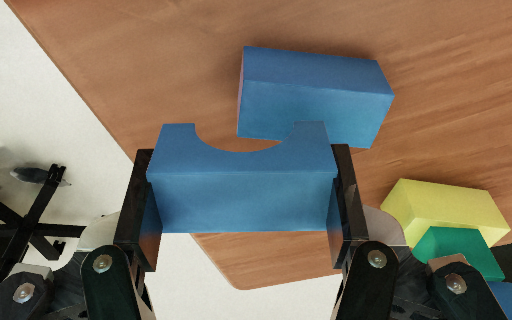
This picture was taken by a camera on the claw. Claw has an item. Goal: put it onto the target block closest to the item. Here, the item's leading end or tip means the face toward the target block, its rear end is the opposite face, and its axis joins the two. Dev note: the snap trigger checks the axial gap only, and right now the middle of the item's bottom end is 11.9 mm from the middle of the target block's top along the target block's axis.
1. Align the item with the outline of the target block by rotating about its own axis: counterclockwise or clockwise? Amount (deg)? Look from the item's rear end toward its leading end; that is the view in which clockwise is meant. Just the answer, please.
8° clockwise
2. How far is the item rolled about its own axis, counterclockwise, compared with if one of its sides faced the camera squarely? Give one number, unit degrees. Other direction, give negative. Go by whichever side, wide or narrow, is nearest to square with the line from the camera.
3
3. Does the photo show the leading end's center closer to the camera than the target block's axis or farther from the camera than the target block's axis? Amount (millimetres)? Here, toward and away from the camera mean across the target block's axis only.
4.0 mm farther
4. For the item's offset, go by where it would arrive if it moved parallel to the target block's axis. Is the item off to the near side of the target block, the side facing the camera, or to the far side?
far
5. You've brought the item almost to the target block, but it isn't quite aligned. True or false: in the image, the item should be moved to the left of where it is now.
False
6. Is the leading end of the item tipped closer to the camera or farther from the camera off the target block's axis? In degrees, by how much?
5° farther
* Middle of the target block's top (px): (312, 117)
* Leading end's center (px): (244, 151)
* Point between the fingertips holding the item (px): (244, 152)
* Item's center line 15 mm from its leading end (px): (244, 176)
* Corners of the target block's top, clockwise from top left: (242, 79), (396, 94), (370, 149), (235, 138)
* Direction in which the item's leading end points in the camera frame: [-0.01, -0.63, 0.78]
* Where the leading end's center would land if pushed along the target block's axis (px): (244, 132)
